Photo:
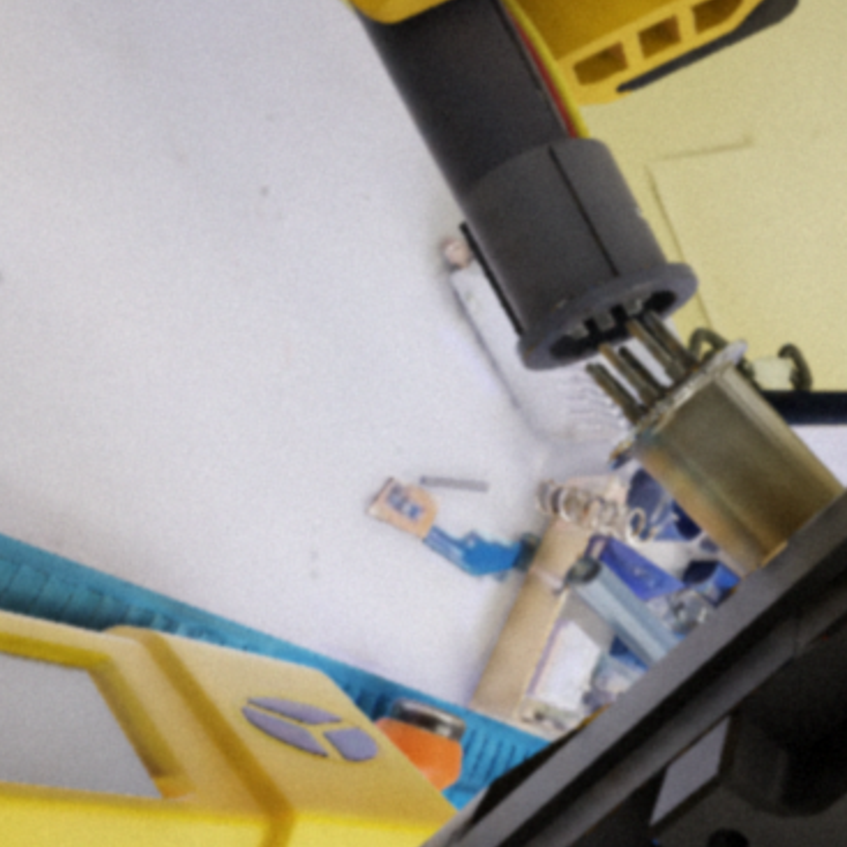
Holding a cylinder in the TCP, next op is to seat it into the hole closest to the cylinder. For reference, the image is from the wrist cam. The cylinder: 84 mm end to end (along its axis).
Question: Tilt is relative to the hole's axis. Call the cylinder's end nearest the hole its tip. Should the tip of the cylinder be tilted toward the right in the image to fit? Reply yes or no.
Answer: yes
